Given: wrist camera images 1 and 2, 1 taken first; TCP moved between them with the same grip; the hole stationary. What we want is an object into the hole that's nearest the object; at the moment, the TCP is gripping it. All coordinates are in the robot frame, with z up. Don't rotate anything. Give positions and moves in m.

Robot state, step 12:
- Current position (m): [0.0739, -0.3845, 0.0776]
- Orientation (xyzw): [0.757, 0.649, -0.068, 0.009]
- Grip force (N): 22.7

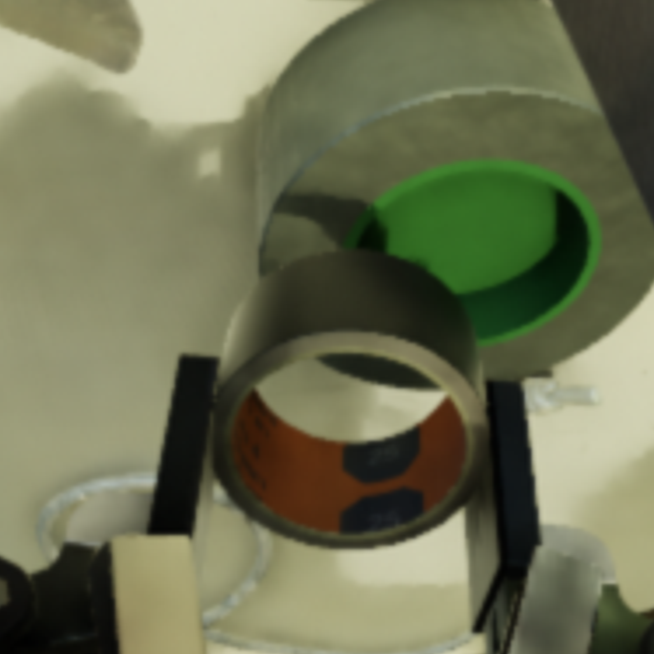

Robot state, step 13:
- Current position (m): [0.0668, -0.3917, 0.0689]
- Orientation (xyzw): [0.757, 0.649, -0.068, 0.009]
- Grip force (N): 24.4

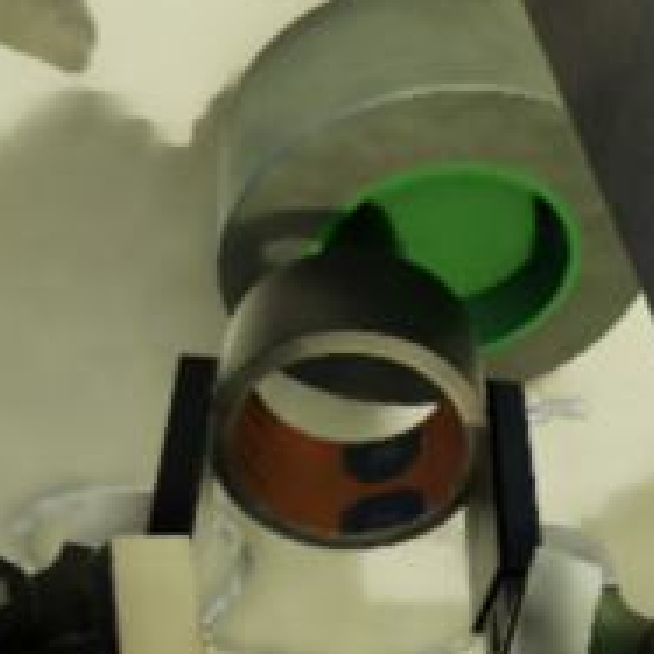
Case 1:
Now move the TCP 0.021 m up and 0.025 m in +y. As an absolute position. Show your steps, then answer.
Now at [0.0668, -0.3917, 0.0689]
Move by [0.0000, 0.0250, 0.0210]
x: 0.0668 + 0.0000 = 0.0668
y: -0.3917 + 0.0250 = -0.3667
z: 0.0689 + 0.0210 = 0.0899
Answer: [0.0668, -0.3667, 0.0899]
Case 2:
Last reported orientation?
[0.757, 0.649, -0.068, 0.009]
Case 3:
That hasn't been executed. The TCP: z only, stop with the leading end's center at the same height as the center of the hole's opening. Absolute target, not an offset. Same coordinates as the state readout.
[0.0668, -0.3917, 0.0479]
